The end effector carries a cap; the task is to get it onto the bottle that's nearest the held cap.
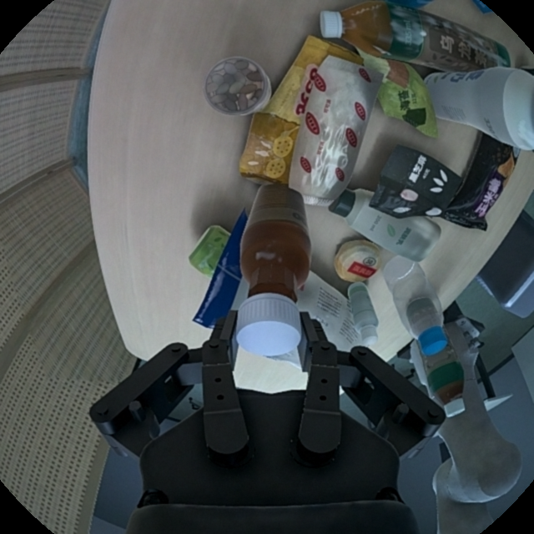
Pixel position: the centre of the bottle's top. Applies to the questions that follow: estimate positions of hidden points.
(272, 299)

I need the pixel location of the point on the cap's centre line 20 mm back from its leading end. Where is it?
(268, 339)

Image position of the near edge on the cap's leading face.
(270, 291)

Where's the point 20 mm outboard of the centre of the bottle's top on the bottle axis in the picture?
(269, 324)

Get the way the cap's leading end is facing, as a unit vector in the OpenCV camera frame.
[0.00, -0.62, 0.78]

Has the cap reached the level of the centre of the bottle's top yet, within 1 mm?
No

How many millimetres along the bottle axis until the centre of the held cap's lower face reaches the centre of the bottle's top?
8.9 mm

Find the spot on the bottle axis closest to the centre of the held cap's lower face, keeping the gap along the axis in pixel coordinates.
(271, 310)

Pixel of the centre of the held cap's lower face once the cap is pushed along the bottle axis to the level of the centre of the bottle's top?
(269, 303)

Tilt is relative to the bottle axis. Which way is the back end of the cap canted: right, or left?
It's canted right.

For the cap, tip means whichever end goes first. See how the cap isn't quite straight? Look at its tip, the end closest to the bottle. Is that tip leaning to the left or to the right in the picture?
Left

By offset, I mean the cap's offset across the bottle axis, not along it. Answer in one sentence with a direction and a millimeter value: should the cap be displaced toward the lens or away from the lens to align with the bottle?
It should be displaced 3.3 mm toward the lens.

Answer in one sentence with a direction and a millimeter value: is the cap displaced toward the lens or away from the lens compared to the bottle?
It is displaced 3.3 mm away from the lens.

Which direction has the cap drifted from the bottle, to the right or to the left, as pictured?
It has drifted to the left.

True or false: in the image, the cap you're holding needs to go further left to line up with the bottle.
False

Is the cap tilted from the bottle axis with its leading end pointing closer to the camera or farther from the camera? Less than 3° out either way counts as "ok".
ok
